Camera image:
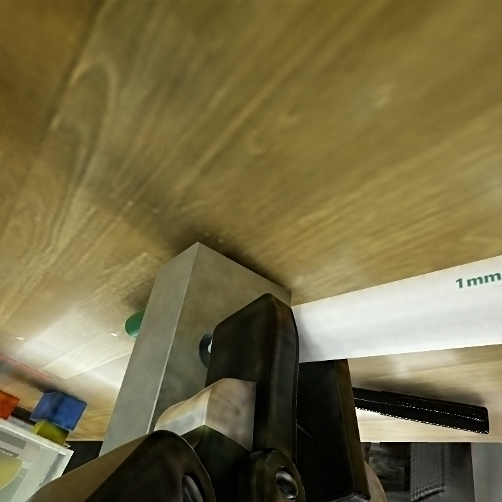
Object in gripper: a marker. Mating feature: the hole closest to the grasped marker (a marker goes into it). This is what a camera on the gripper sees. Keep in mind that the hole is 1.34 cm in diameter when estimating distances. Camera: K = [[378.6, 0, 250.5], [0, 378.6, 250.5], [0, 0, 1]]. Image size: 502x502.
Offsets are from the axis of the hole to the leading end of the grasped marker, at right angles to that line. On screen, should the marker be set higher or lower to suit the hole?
lower
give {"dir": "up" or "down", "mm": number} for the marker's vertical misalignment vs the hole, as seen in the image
{"dir": "up", "mm": 1.2}
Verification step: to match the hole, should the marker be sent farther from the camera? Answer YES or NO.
YES
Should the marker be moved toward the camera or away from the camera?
away from the camera
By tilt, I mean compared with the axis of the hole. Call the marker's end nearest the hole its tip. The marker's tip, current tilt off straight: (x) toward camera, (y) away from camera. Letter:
x
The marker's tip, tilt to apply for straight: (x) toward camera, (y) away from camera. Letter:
y
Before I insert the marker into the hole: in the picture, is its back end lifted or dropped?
Dropped
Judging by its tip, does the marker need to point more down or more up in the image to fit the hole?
down
